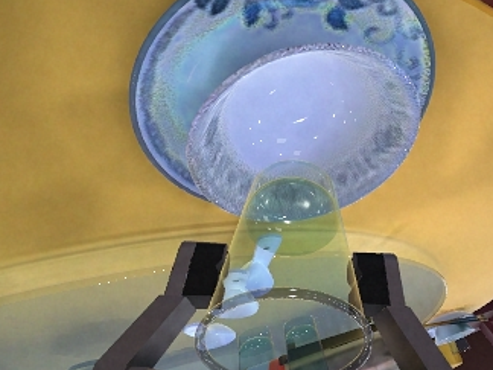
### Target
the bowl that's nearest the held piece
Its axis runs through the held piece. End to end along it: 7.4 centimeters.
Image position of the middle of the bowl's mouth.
(313, 155)

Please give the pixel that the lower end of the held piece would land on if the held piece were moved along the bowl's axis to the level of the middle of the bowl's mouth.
(290, 181)

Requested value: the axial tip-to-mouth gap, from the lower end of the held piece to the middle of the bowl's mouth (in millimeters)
7.1 mm

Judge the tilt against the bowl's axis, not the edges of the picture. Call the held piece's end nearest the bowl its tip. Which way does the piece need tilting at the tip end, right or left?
Left

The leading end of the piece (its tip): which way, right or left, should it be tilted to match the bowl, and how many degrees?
Left, 10.1°

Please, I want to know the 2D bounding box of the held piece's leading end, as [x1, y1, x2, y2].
[253, 157, 333, 221]

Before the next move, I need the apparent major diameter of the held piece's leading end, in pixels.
80 px

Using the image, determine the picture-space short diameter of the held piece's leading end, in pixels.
63 px

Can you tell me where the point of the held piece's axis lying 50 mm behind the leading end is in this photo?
(288, 279)

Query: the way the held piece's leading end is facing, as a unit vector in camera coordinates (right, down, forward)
[-0.02, -0.49, 0.87]

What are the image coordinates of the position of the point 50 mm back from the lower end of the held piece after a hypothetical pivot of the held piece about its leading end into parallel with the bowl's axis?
(321, 293)

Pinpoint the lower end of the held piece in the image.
(293, 191)

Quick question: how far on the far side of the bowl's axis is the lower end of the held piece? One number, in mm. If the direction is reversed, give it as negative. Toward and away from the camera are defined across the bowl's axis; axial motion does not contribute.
+13.5

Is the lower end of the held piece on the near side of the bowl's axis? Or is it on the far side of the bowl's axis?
far side

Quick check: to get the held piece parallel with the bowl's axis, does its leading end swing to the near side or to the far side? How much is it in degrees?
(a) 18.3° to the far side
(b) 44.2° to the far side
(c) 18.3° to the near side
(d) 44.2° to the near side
c

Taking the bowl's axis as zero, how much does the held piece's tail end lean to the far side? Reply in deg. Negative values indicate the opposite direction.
-18.3
